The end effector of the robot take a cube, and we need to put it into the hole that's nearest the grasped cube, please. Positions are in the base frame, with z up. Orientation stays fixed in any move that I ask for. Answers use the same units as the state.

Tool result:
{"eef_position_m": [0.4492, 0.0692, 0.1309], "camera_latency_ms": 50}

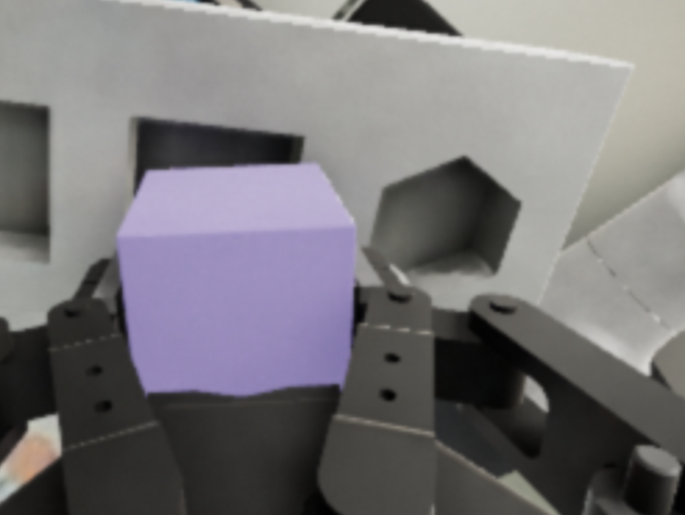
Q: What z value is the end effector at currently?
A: 0.1309
